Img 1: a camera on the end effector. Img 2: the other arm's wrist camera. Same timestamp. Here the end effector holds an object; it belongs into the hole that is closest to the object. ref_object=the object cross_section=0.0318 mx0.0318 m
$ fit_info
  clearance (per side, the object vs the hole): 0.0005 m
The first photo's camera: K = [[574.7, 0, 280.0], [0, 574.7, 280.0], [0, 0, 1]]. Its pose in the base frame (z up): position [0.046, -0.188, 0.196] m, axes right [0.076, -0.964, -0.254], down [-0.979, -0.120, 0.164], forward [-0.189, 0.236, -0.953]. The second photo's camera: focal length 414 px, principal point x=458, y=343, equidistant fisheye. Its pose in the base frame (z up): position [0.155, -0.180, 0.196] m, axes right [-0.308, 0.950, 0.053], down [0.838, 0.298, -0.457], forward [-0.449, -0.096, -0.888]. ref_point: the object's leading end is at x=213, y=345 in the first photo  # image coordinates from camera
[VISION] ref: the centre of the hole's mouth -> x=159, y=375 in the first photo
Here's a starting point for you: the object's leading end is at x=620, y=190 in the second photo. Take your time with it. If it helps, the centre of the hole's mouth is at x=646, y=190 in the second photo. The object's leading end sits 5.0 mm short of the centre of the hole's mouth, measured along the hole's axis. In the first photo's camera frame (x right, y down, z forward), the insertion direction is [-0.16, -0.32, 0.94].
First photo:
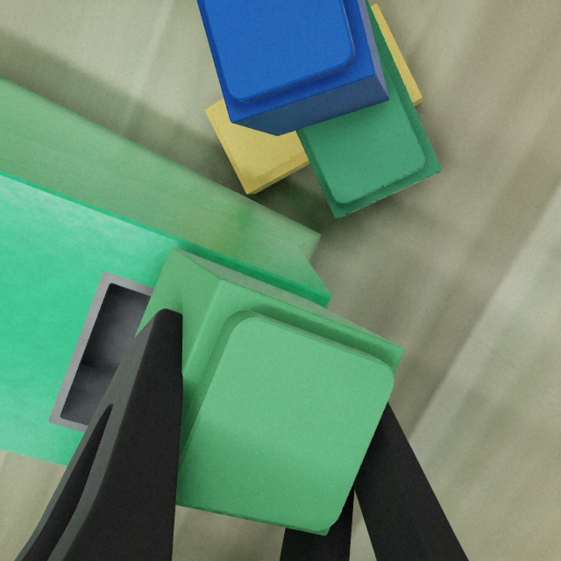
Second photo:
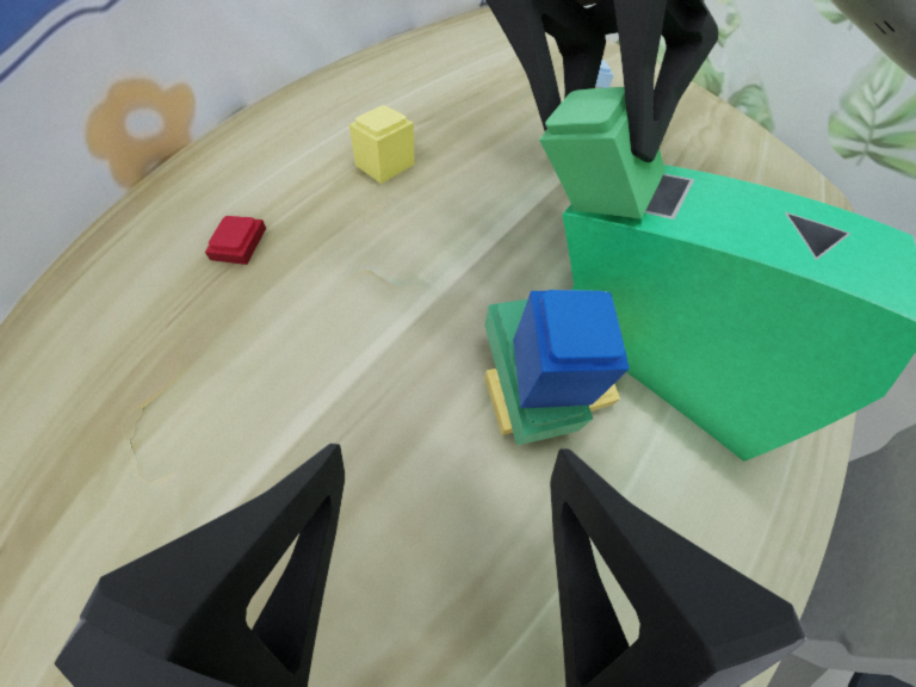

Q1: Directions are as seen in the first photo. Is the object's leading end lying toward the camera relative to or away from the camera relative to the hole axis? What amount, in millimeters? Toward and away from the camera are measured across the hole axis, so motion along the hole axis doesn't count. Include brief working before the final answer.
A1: The first photo: leading end at x=213, y=345, hole at x=159, y=375
The second photo: leading end at x=620, y=190, hole at x=646, y=190
Let g be the gap along the axis, d the offset away from the first photo's camera, and s the offset to the right in the first photo
s ≈ 11.3 mm
In the first photo it looks -6.7 mm out along the axis: 0.47 g + 0.88 d - 0.08 s = -6.7
In the second photo it looks -0.3 mm out along the axis: 0.87 g + 0.5 d - 0.01 s = -0.3
Solving: g = 5.2 mm, d = -9.3 mm
Answer: Toward, 9.3 mm

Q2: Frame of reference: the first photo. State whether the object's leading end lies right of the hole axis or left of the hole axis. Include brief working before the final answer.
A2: Leading end at x=213, y=345, hole at x=159, y=375
Gap along the axis ≈ 5.0 mm
Pushed straight in, it lands at x=212, y=335
Its miss has a component of 53.4 px right
Scale that way ≈ 4.72 px/mm
Offset = 53.4 / 4.72 = 11.3 mm
Answer: Right

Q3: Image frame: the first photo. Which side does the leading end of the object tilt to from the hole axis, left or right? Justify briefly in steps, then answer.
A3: Leading end at x=213, y=345
30 mm back along its center line: x=260, y=397
If it were straight, that would be at x=222, y=426
The difference has a component of 37.1 px right
At about 6.35 px/mm, that's 37.1 / 6.35 = 5.8 mm
Its tail end leans asin(5.8 / 30) = 11° that way, so its leading end points left
Answer: Left

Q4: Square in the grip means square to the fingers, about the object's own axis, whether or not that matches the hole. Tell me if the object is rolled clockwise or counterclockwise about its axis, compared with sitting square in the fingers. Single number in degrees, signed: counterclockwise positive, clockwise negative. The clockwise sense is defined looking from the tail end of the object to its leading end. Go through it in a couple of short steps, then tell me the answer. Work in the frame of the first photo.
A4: Across its leading end, its midline runs from x=184, y=416 to x=243, y=273
Square in the fingers, that would run from x=185, y=416 to x=242, y=273
So it's rolled about 0°
Answer: 0

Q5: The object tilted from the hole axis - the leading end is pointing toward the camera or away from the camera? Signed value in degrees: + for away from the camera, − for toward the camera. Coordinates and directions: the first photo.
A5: 9

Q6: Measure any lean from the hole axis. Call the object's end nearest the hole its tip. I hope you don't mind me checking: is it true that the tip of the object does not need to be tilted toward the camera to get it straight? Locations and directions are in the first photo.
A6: No

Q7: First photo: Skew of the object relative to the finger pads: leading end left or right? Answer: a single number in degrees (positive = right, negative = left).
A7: 1

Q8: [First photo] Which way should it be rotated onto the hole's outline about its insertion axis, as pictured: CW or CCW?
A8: CCW

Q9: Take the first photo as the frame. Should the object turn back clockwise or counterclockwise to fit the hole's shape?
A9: counterclockwise
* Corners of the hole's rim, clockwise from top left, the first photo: x=109, y=282, x=258, y=333, x=202, y=457, x=59, y=417
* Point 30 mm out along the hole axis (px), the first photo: x=152, y=460
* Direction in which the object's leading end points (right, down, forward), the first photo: [-0.35, -0.17, 0.92]
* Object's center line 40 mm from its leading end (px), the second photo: x=589, y=111
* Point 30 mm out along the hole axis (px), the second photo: x=641, y=128
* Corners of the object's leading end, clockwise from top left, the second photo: x=602, y=166, x=665, y=171, x=641, y=220, x=574, y=212
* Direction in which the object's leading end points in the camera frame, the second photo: [0.51, 0.51, 0.69]
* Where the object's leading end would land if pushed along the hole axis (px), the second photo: x=621, y=200
